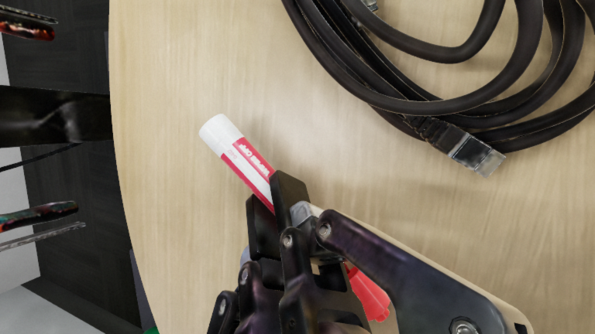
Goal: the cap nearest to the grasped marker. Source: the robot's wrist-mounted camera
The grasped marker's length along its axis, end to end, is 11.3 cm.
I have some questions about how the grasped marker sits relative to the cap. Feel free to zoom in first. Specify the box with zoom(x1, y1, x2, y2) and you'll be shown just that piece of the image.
zoom(310, 190, 410, 290)
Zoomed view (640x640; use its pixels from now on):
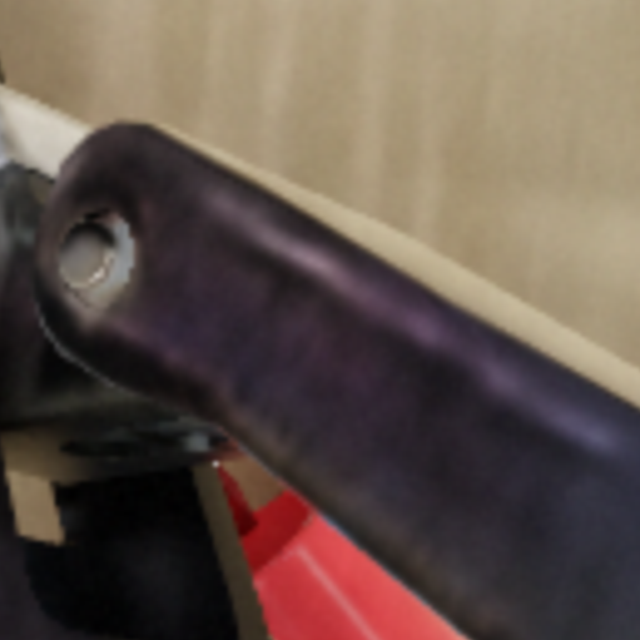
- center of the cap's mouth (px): [257, 542]
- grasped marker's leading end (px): [246, 526]
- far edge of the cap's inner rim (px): [243, 525]
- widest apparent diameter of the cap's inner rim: 157 px
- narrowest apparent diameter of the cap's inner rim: 44 px
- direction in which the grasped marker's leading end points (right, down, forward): [0.68, 0.73, 0.02]
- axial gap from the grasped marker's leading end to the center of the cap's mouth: 2.2 mm
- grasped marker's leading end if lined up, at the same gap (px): [240, 522]

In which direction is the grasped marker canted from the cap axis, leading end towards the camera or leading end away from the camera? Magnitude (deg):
9° away

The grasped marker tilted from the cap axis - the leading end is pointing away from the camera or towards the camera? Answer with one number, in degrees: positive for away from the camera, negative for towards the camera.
9

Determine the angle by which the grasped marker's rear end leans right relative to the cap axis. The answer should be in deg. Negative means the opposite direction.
-4

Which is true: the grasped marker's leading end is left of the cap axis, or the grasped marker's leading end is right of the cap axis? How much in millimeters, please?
0.1 mm right
